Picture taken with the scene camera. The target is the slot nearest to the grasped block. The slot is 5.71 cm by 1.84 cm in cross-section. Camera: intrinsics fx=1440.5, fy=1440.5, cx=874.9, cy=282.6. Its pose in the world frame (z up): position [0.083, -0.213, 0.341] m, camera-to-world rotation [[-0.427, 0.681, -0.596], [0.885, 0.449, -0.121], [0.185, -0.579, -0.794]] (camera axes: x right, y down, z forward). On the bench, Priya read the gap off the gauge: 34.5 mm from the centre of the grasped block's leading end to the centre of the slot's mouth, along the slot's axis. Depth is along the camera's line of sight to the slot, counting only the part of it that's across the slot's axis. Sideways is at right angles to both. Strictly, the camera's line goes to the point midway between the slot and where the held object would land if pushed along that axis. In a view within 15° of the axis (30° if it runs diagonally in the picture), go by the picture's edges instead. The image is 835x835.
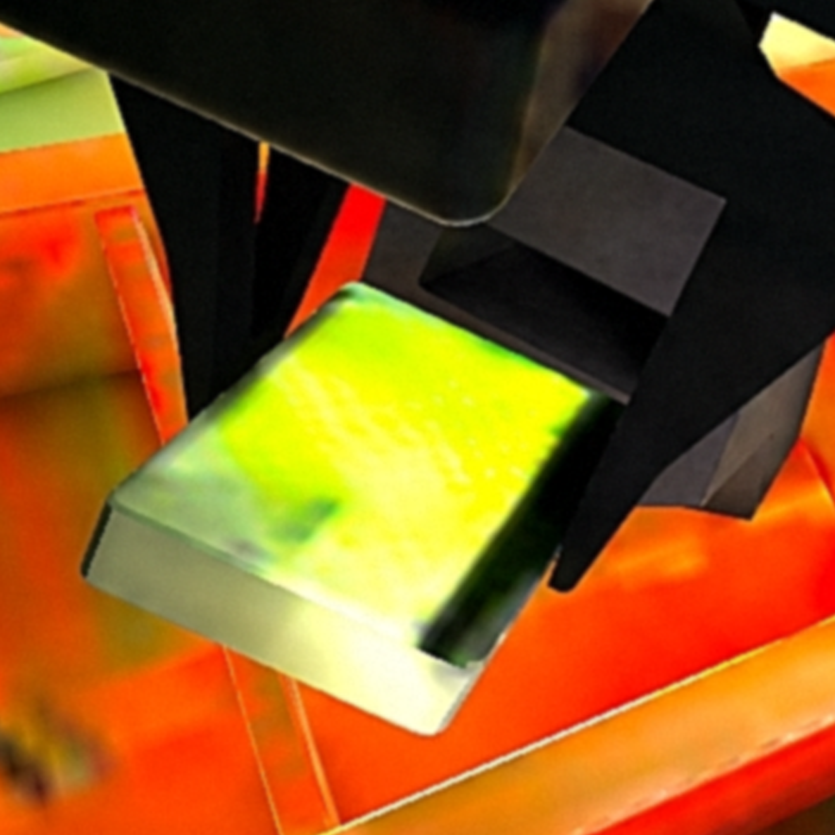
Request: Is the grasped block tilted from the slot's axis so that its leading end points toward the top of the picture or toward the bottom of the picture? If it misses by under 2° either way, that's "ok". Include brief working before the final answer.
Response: Leading end at x=479, y=377
50 mm back along its center line: x=323, y=557
If it were straight, that would be at x=293, y=483
The difference has a component of 80.2 px toward the bottom of the picture
At about 7.36 px/mm, that's 80.2 / 7.36 = 10.9 mm
Its tail end leans asin(10.9 / 50) = 13° that way, so its leading end points toward the top of the picture
Answer: up
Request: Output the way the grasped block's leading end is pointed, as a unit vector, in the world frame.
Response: [-0.90, -0.14, -0.41]
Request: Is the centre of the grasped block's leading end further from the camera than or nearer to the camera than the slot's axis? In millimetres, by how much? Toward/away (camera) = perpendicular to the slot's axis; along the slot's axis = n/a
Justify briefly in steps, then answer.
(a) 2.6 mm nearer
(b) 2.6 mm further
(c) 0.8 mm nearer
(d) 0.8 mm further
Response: Leading end at x=479, y=377, slot at x=557, y=310
Gap along the axis ≈ 34.5 mm
Pushed straight in, it lands at x=570, y=325
Its miss has a component of 3.7 px nearer to the camera
Scale that way ≈ 4.64 px/mm
Offset = 3.7 / 4.64 = 0.8 mm
Answer: c
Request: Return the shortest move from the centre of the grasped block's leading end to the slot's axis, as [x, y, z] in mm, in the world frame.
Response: [-0.9, -3.5, 1.3]
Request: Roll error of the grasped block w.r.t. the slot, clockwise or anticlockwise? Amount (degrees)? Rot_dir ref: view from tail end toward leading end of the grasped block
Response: clockwise, 2°
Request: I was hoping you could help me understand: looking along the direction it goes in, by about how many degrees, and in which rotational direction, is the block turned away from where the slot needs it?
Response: 2° clockwise
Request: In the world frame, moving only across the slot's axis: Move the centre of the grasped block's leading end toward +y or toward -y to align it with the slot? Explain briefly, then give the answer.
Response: Move toward the bottom of the picture ≈ -3.8 mm, along [0.34, 0.81, -0.48]
Move further from the camera ≈ 0.8 mm, along [0.46, -0.59, -0.66]
y: -3.8 × 0.81 + 0.8 × -0.59 = -3.6 mm
Answer: -y
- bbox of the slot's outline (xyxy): [418, 212, 702, 407]
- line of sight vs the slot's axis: 30°
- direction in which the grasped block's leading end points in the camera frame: [0.18, -0.44, 0.88]
